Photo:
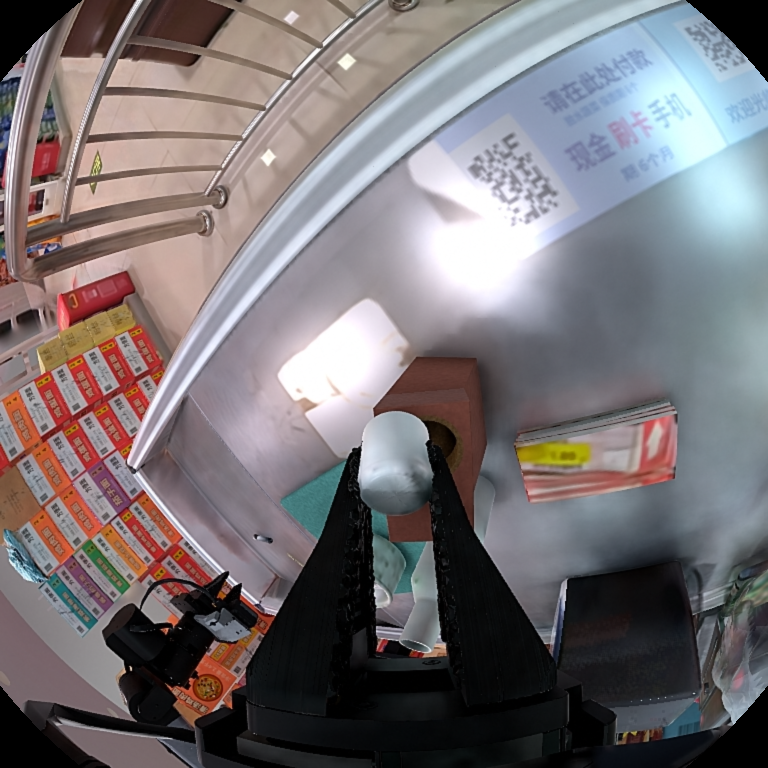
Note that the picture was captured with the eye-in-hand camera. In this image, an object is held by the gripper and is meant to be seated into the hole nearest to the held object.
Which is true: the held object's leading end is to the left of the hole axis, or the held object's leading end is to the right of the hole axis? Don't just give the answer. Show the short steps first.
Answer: Leading end at (395, 438), hole at (427, 450)
Gap along the axis ≈ 18.3 mm
Pushed straight in, it lands at (401, 425)
Its miss has a component of 31.4 px to the left
Scale that way ≈ 2.43 px/mm
Offset = 31.4 / 2.43 = 12.9 mm
Answer: left
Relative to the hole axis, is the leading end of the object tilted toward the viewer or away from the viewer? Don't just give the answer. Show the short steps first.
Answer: If it were straight, the object would be seen about 19° from end-on
It's seen about 38° from end-on
Its back end leans 38 - 19 = 19° away from the viewer, so its leading end points toward the viewer
Answer: toward
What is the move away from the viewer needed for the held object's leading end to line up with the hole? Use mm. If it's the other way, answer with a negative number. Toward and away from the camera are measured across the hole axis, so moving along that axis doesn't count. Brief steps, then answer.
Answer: Leading end at (395, 438), hole at (427, 450)
Gap along the axis ≈ 18.3 mm
Pushed straight in, it lands at (401, 425)
Its miss has a component of 18.5 px toward the viewer
Scale that way ≈ 2.31 px/mm
Offset = 18.5 / 2.31 = 8.0 mm
Answer: +8.0
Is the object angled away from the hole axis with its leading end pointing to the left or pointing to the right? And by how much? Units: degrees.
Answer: 11° left
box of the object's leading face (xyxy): [362, 411, 428, 463]
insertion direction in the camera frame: [0.16, -0.15, 0.98]
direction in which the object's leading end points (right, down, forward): [0.03, -0.47, 0.88]
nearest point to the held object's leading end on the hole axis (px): (425, 467)
